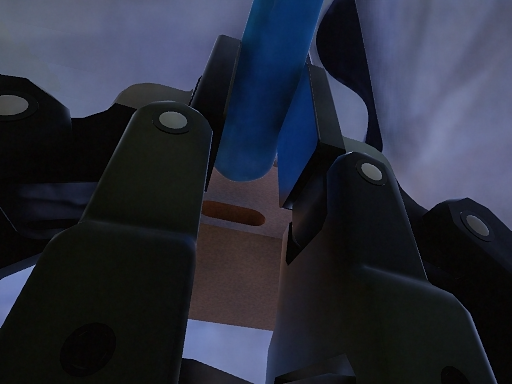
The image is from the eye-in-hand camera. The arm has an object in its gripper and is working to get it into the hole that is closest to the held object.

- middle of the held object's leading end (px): [234, 179]
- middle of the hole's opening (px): [231, 212]
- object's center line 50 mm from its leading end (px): [275, 43]
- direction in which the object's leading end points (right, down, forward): [-0.27, 0.67, 0.69]
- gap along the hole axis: 6 mm
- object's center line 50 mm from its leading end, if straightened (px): [271, 35]
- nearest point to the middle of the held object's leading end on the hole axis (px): [235, 199]
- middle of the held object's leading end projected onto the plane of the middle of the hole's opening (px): [230, 191]
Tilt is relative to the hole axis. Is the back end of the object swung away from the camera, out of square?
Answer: No
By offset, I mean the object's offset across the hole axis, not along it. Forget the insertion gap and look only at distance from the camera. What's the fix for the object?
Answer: Move it toward the camera.
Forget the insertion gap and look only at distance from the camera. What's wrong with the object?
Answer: Too far from the camera.
